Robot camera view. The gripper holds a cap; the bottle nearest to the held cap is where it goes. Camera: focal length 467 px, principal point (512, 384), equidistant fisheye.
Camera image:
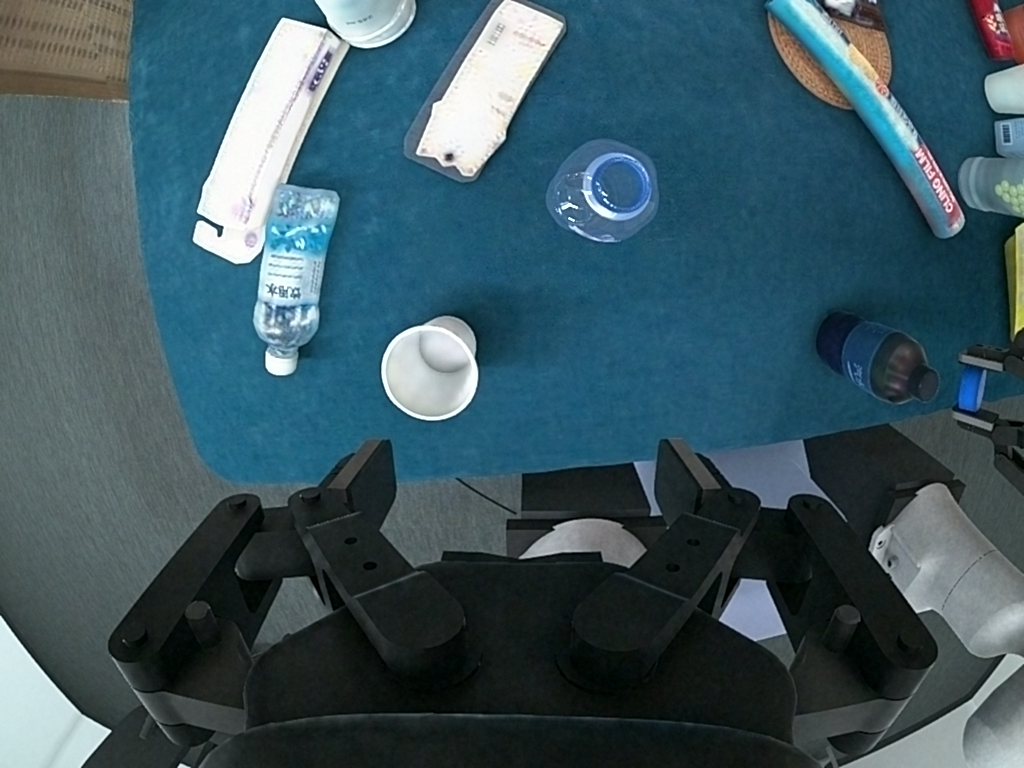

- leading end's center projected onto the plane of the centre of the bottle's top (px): (934, 368)
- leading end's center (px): (964, 384)
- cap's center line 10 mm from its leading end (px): (976, 387)
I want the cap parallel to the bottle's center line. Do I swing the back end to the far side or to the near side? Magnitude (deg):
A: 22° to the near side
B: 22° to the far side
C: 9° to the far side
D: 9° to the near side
A
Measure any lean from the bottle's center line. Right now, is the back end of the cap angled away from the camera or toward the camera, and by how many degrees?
Away from the camera, 22 degrees
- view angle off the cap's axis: 79°
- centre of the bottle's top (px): (930, 386)
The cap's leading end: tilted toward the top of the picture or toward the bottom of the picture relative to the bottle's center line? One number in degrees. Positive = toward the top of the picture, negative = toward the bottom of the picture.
-12
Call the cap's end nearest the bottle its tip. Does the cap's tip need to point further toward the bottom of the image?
No
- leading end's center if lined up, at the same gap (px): (959, 403)
